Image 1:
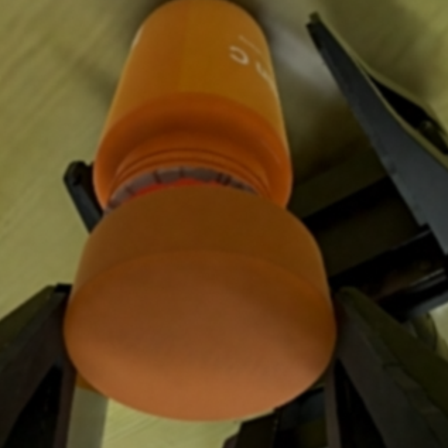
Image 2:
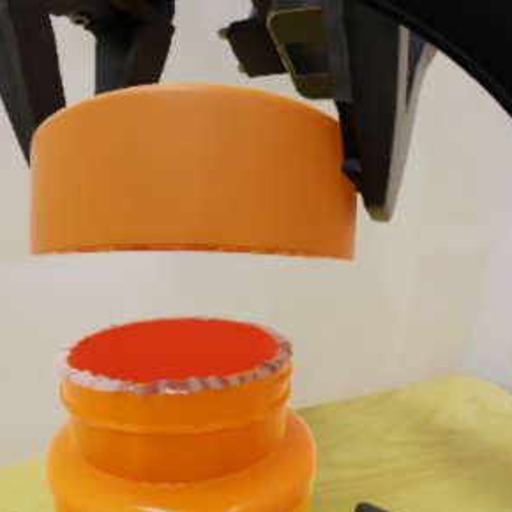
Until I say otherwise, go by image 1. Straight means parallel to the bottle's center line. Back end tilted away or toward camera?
toward
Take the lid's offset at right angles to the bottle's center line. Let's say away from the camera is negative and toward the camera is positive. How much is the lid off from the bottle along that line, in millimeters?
+1.8 mm
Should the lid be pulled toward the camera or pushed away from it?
pushed
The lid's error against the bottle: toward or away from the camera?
Toward
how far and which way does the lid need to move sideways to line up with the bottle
3.1 mm left
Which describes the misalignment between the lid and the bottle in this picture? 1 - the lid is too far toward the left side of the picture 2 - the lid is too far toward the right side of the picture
2
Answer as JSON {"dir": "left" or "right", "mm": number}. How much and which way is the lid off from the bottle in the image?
{"dir": "right", "mm": 3.1}
